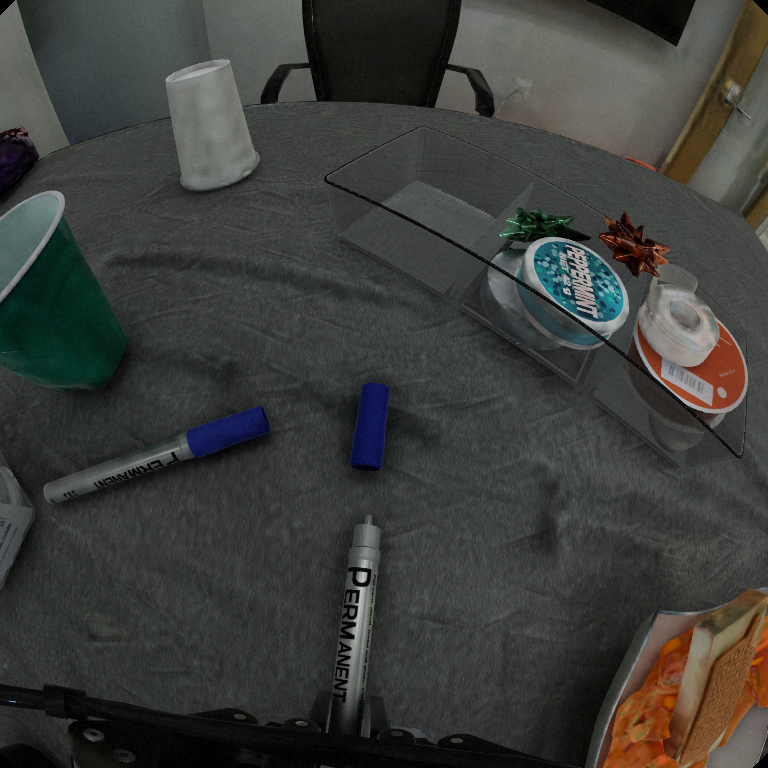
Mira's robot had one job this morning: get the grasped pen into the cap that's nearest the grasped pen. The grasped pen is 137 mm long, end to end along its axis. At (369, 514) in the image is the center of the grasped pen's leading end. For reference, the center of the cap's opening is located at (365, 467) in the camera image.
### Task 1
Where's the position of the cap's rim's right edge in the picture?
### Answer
(379, 469)
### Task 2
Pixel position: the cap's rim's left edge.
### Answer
(351, 466)
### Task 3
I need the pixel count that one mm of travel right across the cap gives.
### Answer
1.9
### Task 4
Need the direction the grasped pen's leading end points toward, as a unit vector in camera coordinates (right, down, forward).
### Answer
[0.09, -0.75, 0.66]
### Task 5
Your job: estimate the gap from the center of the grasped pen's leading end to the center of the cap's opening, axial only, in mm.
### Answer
23.9 mm
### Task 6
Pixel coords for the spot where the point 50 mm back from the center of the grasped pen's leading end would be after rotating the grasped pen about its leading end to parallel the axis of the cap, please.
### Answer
(357, 611)
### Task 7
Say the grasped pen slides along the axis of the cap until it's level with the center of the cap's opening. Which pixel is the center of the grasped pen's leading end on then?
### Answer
(374, 468)
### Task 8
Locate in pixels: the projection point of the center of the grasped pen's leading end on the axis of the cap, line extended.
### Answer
(359, 513)
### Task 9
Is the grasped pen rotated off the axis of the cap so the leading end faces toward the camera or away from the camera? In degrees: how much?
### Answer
Away, 16°
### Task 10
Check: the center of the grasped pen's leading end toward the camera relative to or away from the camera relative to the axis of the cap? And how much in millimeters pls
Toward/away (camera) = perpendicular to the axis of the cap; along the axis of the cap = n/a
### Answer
Unclear from this view: somewhere between 8.0 mm toward and 3.0 mm away. I'd look again from closer, or from another side.
